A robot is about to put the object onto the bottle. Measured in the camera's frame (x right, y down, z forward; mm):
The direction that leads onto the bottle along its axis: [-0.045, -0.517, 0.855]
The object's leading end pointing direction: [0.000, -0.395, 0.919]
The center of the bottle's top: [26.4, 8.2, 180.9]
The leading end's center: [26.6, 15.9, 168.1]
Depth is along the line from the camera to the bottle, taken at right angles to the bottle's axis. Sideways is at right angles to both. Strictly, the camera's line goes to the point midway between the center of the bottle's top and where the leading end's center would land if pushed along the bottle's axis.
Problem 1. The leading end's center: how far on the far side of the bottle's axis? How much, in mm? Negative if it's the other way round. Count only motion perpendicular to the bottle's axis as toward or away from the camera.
-0.2
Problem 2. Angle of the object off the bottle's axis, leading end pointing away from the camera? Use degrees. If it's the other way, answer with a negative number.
8
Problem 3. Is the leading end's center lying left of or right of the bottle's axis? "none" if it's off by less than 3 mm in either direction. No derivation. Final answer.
none
